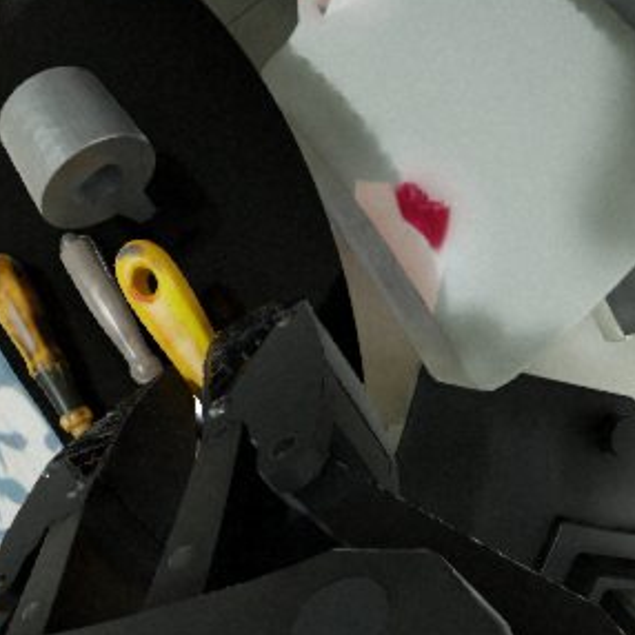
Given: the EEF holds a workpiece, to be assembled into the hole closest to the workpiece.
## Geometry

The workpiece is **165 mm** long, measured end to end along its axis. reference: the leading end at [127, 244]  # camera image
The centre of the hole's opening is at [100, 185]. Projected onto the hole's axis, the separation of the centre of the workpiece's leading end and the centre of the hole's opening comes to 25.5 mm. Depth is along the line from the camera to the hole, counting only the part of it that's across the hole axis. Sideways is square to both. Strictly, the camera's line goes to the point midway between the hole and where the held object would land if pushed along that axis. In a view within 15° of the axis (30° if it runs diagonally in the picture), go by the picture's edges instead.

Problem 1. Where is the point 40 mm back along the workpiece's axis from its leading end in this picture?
[191, 344]
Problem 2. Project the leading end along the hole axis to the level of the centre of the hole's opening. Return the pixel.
[93, 190]
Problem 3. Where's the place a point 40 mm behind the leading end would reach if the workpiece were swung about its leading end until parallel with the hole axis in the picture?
[189, 343]
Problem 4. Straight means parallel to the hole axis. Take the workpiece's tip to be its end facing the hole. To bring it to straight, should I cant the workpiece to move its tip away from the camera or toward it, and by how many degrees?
Tip away from the camera, 4°
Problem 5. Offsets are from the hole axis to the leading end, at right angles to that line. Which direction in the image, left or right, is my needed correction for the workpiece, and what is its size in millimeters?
Right, 3 mm
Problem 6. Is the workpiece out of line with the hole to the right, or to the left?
left
